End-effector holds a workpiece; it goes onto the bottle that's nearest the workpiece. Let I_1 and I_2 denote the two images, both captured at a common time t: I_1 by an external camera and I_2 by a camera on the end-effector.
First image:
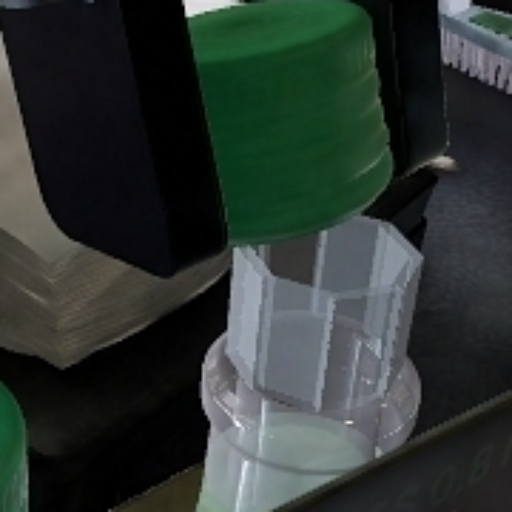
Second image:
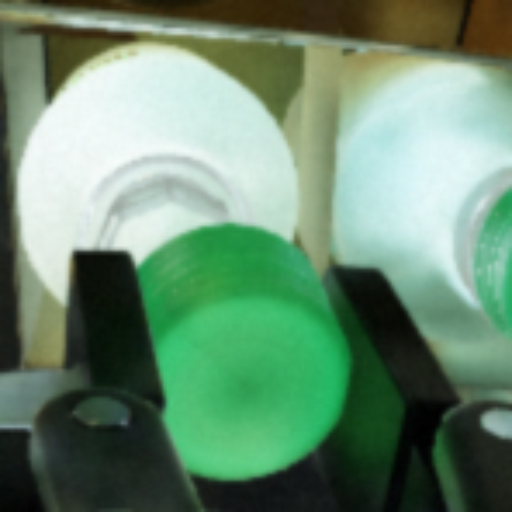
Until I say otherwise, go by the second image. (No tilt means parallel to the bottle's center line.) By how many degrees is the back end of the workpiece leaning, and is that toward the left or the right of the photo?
6°, toward the right.
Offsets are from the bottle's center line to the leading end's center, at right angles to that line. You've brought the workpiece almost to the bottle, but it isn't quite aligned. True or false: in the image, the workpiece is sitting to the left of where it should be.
False
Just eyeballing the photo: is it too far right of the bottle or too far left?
It's too far right.
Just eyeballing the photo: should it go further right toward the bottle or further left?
It should go further left.
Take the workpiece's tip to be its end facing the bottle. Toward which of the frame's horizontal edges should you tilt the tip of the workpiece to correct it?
Toward the bottom edge
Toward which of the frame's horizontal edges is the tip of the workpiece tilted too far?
Toward the top edge
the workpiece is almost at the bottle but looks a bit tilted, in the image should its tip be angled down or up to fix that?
its tip should be angled down.
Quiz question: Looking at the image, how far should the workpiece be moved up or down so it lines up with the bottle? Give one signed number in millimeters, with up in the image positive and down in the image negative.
+4 mm
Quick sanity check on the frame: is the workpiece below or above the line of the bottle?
Below
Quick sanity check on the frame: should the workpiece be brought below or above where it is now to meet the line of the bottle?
Above
